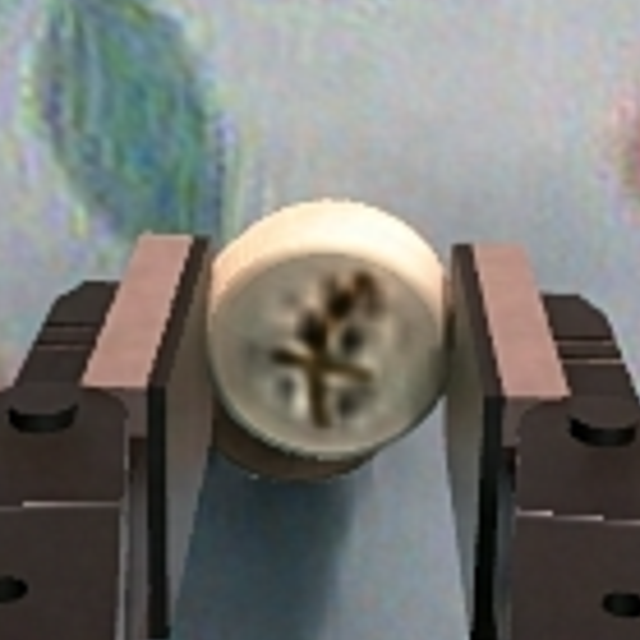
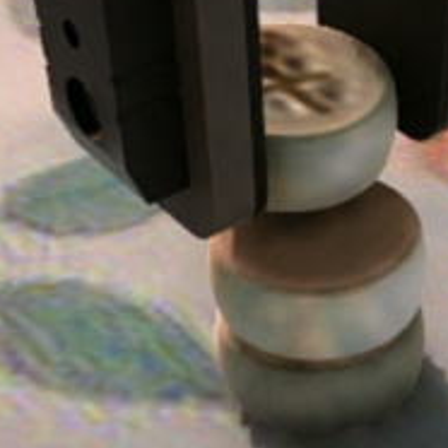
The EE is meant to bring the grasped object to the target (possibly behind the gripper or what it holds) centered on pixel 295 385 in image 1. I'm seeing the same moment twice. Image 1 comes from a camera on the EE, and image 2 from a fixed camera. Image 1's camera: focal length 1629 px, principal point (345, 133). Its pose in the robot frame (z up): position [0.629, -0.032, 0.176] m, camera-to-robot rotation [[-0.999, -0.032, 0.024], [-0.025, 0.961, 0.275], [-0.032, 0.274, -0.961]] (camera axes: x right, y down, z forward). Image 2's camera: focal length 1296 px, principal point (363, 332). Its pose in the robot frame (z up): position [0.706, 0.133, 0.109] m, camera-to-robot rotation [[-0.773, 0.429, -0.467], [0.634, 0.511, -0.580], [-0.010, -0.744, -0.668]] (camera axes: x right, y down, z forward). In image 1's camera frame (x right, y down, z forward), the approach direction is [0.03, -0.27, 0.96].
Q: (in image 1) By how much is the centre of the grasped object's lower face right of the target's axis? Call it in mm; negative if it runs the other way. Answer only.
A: 2.6
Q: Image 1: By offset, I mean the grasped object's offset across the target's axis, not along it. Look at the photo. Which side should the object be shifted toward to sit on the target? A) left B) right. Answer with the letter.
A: A
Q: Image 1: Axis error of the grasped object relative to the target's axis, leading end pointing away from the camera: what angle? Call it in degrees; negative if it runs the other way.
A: -5
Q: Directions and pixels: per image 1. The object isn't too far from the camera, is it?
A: No, it isn't.
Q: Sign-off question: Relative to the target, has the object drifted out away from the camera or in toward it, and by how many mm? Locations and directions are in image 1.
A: In toward the camera, 10.6 mm
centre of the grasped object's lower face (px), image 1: (331, 305)
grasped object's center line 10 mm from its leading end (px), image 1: (328, 354)
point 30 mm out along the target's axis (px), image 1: (274, 532)
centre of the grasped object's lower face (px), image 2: (285, 149)
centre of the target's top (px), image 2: (316, 225)
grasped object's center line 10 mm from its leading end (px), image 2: (287, 77)
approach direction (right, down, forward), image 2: [0.01, 0.74, 0.67]
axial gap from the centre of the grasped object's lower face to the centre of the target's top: 3.2 mm
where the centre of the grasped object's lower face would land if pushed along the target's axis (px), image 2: (287, 173)
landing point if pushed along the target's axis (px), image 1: (332, 293)
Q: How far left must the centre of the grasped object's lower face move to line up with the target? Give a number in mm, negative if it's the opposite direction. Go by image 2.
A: -3.0
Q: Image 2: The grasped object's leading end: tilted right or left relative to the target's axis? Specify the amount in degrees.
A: 4° left
